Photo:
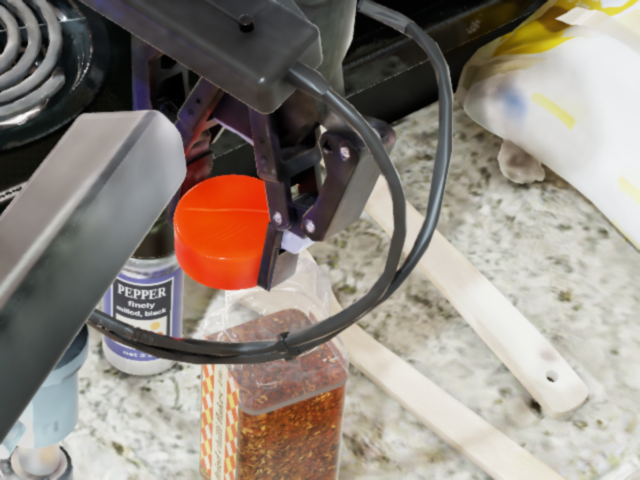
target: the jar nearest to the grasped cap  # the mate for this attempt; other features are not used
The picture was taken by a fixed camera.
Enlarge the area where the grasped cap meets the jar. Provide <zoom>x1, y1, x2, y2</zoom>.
<zoom>100, 30, 470, 400</zoom>
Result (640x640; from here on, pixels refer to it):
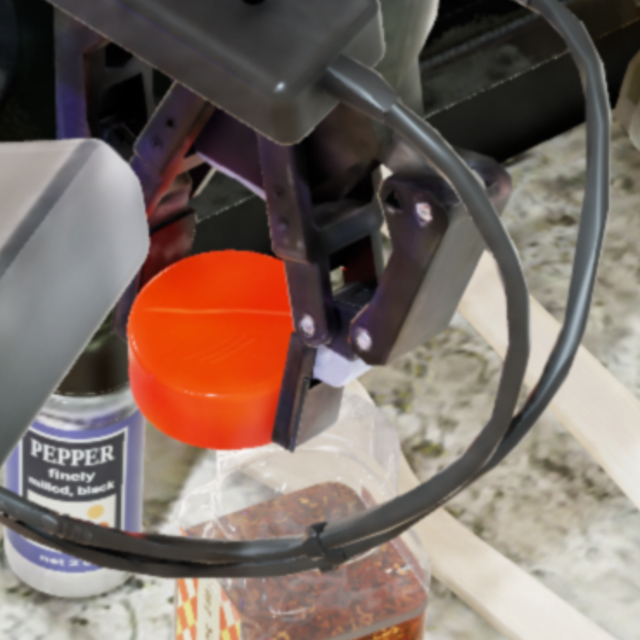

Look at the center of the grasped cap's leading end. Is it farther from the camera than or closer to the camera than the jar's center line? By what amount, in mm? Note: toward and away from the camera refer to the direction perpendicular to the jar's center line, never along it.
Farther, 19.9 mm

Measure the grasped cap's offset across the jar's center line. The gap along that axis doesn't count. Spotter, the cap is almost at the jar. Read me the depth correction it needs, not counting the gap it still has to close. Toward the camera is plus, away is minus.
+19.9 mm

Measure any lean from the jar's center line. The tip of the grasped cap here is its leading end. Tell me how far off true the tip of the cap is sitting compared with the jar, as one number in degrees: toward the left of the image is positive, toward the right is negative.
-4°

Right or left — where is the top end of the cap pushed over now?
It is pushed over to the left.

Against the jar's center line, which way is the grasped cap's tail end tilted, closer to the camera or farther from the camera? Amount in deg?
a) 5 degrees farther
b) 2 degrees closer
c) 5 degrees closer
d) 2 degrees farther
c

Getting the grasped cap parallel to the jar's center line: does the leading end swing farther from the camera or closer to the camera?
Closer
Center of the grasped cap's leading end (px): [231, 375]
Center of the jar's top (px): [309, 446]
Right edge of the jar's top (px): [401, 452]
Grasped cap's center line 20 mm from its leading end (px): [229, 326]
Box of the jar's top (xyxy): [217, 383, 400, 512]
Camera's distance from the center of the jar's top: 105.3 cm
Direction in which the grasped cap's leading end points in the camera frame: [0.00, 0.67, 0.74]
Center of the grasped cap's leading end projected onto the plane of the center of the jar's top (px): [230, 391]
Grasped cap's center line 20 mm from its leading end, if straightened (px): [234, 322]
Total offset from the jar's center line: 30.0 mm
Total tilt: 6 degrees
